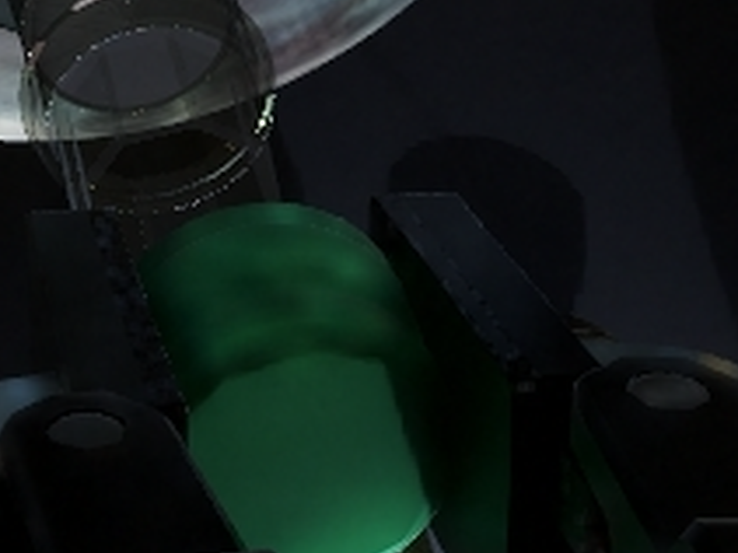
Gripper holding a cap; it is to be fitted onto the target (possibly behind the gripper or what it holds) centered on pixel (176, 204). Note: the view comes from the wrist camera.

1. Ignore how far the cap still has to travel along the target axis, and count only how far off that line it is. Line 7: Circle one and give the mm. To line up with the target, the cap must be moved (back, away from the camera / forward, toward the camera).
Back, away from the camera, 1.6 mm

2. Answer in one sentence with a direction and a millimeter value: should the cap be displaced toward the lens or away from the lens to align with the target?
It should be displaced 1.6 mm away from the lens.

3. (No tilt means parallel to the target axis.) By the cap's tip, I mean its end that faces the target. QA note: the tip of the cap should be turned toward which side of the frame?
Right

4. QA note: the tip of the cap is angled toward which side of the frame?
Left

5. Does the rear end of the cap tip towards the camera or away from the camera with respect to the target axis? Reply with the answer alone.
towards

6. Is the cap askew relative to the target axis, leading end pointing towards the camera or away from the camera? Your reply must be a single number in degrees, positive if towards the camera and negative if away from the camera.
-5

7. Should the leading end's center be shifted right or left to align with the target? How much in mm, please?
3.5 mm left

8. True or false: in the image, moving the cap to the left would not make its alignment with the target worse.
True

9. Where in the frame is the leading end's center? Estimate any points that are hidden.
(252, 327)

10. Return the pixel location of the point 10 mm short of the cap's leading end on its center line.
(278, 402)

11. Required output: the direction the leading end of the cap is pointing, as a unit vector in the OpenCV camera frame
[-0.11, -0.45, 0.89]

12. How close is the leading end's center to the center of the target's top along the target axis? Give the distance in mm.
20.3 mm

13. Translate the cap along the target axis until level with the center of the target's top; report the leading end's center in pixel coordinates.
(209, 181)

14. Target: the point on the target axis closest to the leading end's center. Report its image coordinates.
(216, 352)
